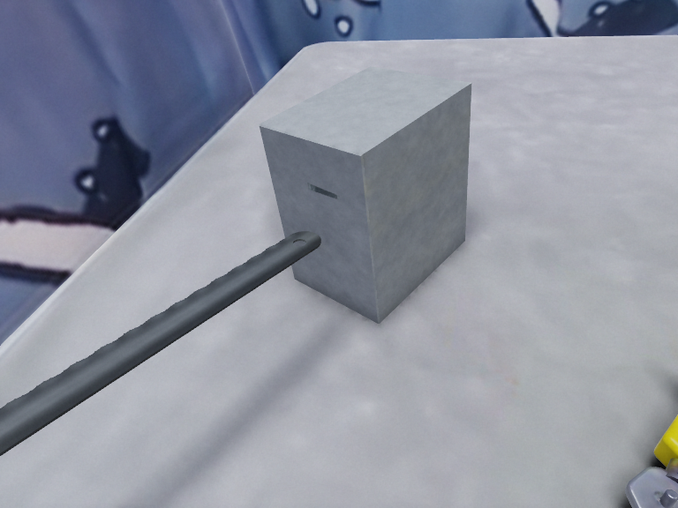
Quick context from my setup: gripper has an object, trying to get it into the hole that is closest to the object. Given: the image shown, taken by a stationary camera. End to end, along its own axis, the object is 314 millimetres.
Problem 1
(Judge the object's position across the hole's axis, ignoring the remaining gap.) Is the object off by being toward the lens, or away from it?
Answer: Toward the lens, 3.6 mm.
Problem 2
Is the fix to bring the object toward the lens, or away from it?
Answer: Away from the lens, 3.6 mm.
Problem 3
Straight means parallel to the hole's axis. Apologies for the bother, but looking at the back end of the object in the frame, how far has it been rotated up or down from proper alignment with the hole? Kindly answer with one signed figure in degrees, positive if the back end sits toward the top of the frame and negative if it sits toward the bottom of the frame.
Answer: +3°
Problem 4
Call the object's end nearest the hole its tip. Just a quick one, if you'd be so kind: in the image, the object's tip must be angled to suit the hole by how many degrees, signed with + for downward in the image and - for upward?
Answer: -3°
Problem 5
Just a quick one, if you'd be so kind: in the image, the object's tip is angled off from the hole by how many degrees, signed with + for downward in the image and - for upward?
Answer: +3°
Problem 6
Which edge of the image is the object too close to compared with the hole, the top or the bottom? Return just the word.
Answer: bottom
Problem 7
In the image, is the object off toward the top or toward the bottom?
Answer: Bottom
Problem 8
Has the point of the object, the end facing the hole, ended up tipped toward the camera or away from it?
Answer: Away from it
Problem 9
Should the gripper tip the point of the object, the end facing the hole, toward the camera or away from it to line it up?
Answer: Toward the camera
